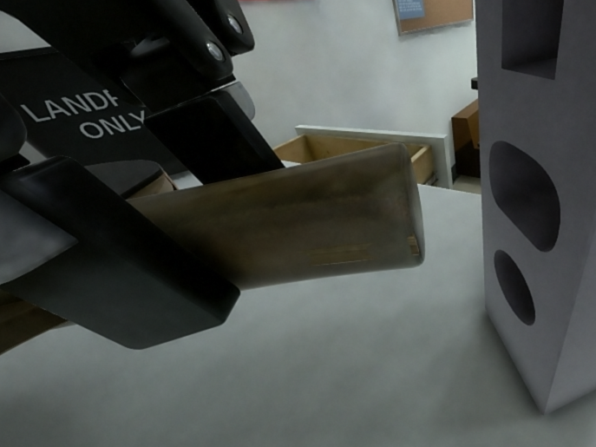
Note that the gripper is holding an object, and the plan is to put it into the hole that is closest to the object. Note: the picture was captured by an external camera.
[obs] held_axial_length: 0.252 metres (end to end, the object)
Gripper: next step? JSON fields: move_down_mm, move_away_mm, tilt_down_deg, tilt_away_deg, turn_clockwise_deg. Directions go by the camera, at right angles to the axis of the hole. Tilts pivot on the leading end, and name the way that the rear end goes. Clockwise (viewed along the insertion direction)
{"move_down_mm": 6.6, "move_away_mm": 4.6, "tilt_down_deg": 5, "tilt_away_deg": -12, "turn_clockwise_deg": 0}
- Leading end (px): [416, 198]
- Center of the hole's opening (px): [517, 193]
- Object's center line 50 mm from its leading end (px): [227, 235]
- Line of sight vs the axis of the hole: 62°
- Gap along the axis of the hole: 29.9 mm
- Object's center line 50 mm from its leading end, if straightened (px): [198, 260]
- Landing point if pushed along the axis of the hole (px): [518, 169]
